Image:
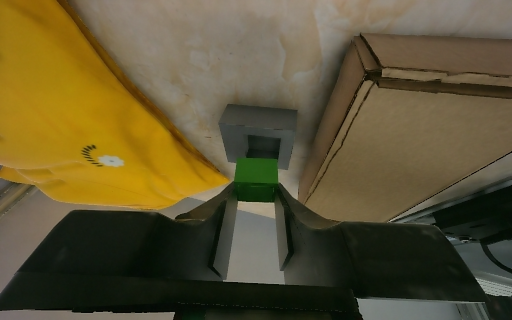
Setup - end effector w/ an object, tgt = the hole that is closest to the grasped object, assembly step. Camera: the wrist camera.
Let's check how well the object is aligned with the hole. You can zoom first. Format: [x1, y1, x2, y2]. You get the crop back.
[220, 110, 330, 220]
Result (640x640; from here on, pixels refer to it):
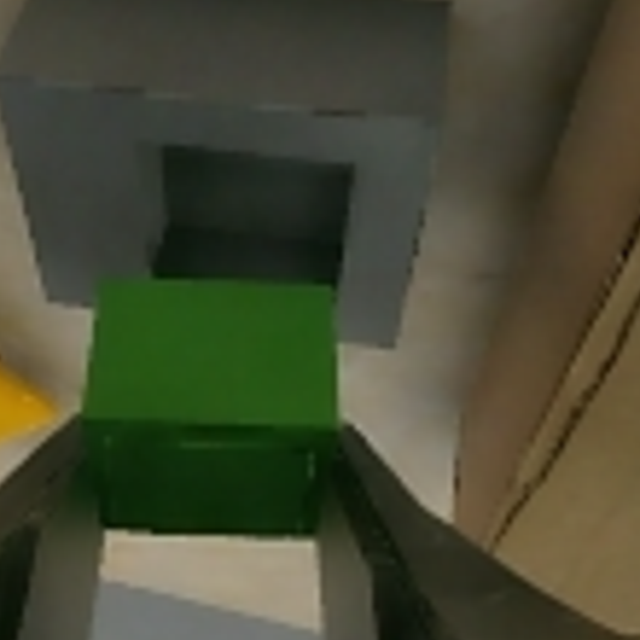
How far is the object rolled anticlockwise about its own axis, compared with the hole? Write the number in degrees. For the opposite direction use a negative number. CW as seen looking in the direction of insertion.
-2
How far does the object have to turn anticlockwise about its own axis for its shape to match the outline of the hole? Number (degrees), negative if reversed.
2
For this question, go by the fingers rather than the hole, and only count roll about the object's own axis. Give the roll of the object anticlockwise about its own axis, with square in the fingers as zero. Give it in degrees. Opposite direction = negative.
-2
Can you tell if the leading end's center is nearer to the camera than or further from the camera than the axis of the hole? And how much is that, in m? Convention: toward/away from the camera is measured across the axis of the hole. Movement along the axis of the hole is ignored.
0.003 m nearer
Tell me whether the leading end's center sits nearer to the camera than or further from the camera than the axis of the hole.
Nearer
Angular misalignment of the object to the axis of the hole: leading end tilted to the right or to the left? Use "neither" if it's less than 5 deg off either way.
Left
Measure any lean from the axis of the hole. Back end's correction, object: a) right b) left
b
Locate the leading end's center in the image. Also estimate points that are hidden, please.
(214, 348)
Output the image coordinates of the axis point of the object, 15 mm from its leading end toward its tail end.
(210, 437)
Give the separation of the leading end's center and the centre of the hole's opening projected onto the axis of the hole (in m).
0.027
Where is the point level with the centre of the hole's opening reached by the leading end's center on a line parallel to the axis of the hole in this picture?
(243, 217)
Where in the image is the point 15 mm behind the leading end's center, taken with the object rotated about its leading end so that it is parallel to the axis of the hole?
(194, 435)
